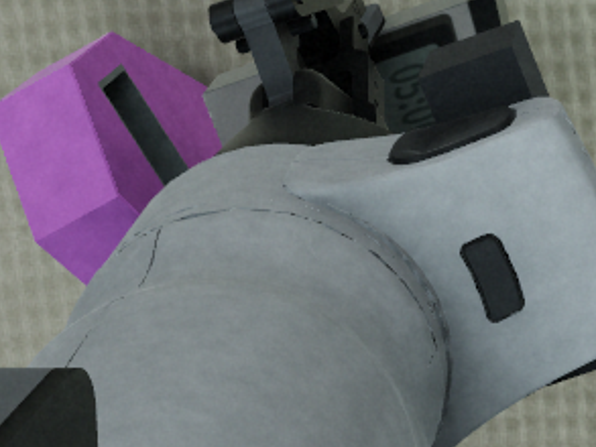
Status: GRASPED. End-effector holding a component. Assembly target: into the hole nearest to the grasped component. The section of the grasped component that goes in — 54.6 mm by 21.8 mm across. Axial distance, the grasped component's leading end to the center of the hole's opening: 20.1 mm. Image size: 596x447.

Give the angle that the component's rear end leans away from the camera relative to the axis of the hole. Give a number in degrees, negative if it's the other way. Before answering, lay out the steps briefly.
If it were straight, the component would be seen about 71° from end-on
It's seen about 72° from end-on
Its rear end leans 72 - 71 = 1° farther from the camera, so its leading end points closer to the camera
Final answer: 1
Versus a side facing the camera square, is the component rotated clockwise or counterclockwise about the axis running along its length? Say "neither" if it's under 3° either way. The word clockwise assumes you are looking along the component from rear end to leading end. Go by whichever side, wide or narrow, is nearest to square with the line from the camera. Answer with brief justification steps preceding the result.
Across its leading end, its midline runs from (208, 84) to (264, 226)
Square to the camera, that would run from (214, 80) to (259, 231)
So it's rolled about 15° counterclockwise
Final answer: counterclockwise
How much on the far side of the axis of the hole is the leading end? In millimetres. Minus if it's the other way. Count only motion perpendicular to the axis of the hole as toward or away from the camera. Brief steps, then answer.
Leading end at (237, 156), hole at (160, 151)
Gap along the axis ≈ 20.1 mm
Pushed straight in, it lands at (186, 183)
Its miss has a component of 6.6 px farther from the camera
Scale that way ≈ 1.09 px/mm
Offset = 6.6 / 1.09 = 6.1 mm
Final answer: 6.1
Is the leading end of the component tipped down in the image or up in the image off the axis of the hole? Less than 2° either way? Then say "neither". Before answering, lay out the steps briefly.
Leading end at (237, 156)
50 mm back along its center line: (375, 113)
If it were straight, that would be at (363, 86)
The difference has a component of 29.7 px down in the image
At about 2.92 px/mm, that's 29.7 / 2.92 = 10.2 mm
Its rear end leans asin(10.2 / 50) = 12° that way, so its leading end points up in the image
Final answer: up
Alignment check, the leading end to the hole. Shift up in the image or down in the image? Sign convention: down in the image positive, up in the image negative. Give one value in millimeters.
-13.9
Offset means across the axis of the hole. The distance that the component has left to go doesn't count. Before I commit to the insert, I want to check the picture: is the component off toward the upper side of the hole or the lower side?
It's off toward the lower side in the picture.
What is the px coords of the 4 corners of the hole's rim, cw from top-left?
(102, 88), (124, 70), (215, 211), (197, 235)
